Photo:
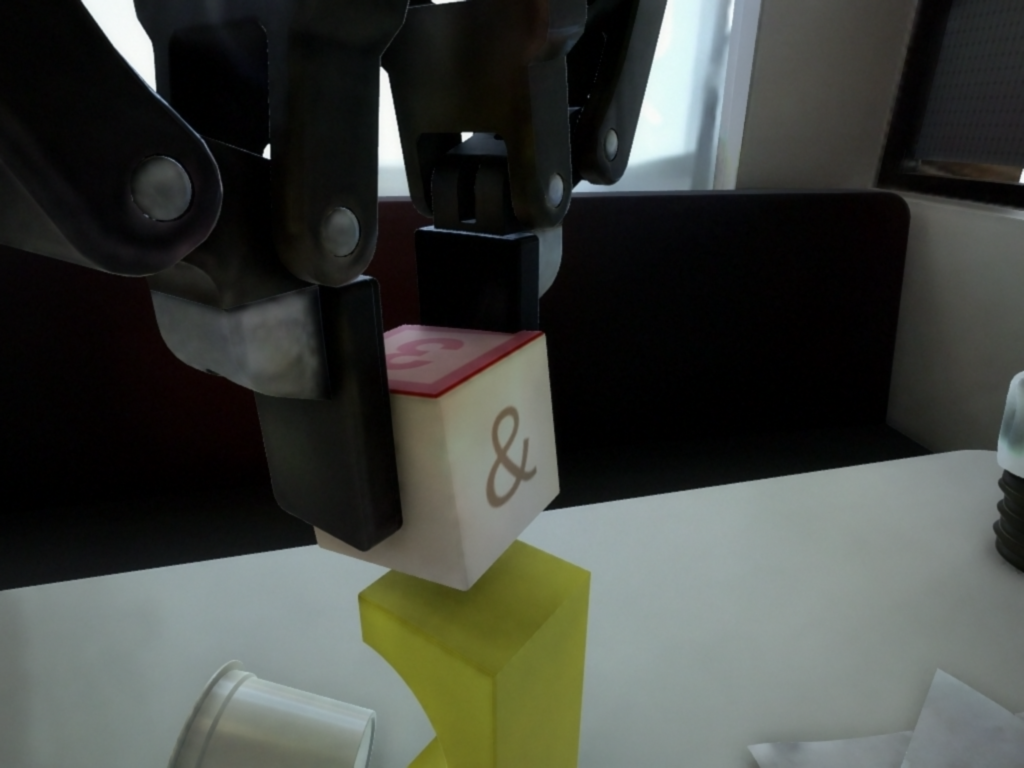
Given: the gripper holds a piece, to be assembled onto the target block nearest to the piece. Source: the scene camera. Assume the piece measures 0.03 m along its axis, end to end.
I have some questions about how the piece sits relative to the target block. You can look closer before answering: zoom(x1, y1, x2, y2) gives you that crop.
zoom(210, 248, 730, 768)
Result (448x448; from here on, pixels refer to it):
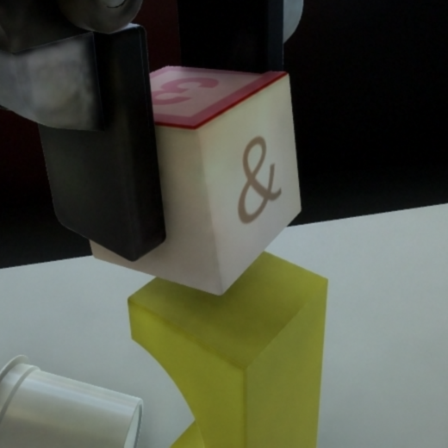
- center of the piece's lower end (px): (201, 234)
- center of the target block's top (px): (230, 288)
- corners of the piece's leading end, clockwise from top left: (92, 259), (187, 189), (302, 211), (221, 298)
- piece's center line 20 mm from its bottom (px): (186, 141)
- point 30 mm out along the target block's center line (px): (228, 152)
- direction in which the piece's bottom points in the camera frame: [0.11, 0.94, 0.33]
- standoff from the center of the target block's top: 9.2 mm
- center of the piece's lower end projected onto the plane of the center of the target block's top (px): (203, 271)
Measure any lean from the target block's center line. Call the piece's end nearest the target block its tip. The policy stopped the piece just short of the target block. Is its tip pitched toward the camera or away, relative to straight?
Its tip is pitched toward the camera.
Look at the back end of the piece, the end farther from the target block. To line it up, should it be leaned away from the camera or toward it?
Toward it
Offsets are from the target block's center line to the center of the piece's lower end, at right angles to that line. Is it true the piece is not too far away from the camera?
No
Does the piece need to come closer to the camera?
Yes.
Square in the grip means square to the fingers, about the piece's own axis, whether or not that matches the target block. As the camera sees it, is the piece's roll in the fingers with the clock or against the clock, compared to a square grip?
against the clock
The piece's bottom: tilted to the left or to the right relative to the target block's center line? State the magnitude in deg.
6 degrees right
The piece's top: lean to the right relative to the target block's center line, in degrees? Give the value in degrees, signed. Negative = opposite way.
-6
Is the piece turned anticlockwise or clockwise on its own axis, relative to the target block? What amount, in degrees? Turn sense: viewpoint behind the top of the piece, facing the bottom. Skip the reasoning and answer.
5 degrees anticlockwise
